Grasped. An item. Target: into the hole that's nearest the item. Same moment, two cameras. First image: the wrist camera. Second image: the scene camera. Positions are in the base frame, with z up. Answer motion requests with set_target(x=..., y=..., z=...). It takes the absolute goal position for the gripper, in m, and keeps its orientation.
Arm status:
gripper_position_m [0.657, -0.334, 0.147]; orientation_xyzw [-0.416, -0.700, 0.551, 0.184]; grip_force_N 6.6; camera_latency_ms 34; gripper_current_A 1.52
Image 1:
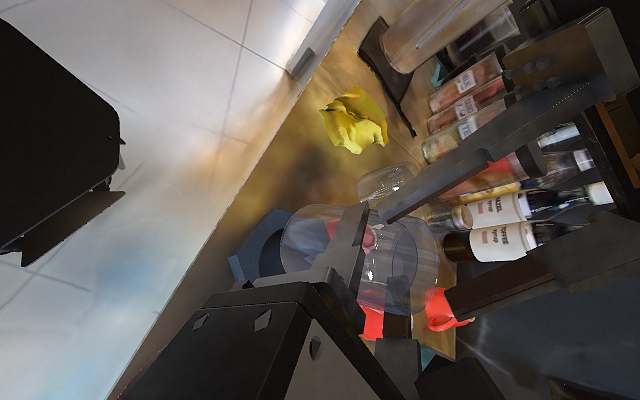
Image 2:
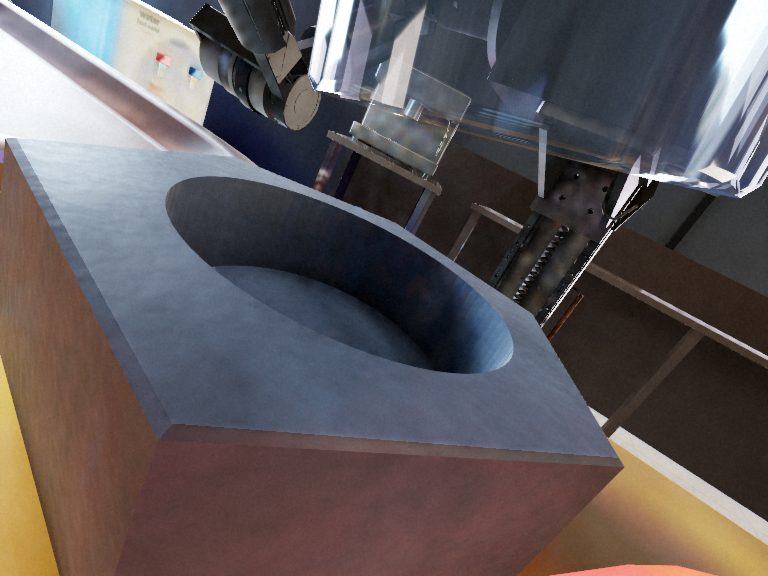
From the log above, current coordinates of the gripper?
[0.657, -0.334, 0.147]

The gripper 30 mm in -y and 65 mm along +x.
set_target(x=0.722, y=-0.364, z=0.147)

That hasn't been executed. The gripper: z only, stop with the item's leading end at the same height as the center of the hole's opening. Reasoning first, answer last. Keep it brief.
Now at [0.657, -0.334, 0.147]
Move by [0.000, 0.000, -0.036]
x: 0.657 + 0.000 = 0.657
y: -0.334 + 0.000 = -0.334
z: 0.147 - 0.036 = 0.111
Final answer: set_target(x=0.657, y=-0.334, z=0.111)
